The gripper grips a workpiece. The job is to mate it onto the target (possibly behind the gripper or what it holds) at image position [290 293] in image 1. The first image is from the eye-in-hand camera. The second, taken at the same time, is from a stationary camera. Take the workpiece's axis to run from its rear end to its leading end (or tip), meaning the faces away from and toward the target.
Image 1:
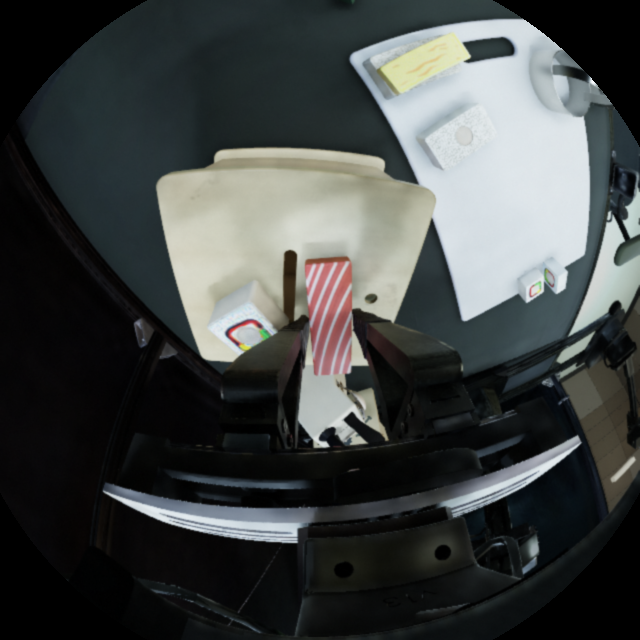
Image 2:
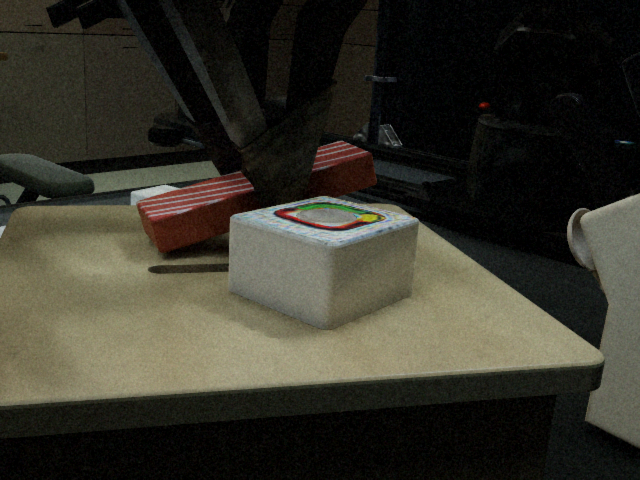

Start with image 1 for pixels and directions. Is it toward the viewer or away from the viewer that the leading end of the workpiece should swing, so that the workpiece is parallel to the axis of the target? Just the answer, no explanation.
toward
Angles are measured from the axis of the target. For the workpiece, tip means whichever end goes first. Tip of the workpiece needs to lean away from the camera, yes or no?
No
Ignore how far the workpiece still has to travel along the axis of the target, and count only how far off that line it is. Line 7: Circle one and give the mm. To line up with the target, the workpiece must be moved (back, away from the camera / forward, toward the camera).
Forward, toward the camera, 10.2 mm
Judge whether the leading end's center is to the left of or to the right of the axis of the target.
right
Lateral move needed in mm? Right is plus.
-23.8 mm
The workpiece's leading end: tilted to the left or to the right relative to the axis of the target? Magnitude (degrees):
right, 1.0°
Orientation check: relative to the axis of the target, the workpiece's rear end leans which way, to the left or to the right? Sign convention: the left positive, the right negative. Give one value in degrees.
1.0
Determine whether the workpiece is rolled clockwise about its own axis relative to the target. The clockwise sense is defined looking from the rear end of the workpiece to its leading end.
no
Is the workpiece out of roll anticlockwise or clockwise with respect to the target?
anticlockwise
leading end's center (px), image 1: [329, 316]
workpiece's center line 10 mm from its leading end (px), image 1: [330, 325]
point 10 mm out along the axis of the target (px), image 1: [289, 303]
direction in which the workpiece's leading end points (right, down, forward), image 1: [-0.03, -0.48, 0.87]
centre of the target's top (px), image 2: [250, 265]
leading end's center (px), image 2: [261, 208]
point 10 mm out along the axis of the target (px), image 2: [251, 234]
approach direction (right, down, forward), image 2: [-0.06, 0.96, 0.29]
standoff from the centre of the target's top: 1.13 cm
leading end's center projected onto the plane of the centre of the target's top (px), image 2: [260, 241]
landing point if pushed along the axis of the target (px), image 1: [328, 304]
